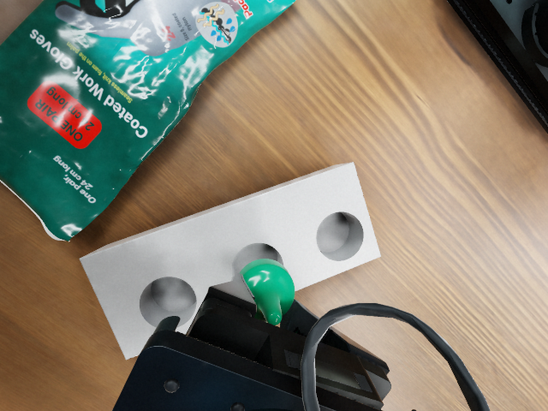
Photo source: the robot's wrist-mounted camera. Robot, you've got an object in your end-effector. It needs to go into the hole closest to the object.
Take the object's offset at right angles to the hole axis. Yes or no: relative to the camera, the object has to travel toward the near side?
Yes

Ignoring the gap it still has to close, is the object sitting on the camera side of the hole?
No

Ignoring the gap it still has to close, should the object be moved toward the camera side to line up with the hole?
Yes
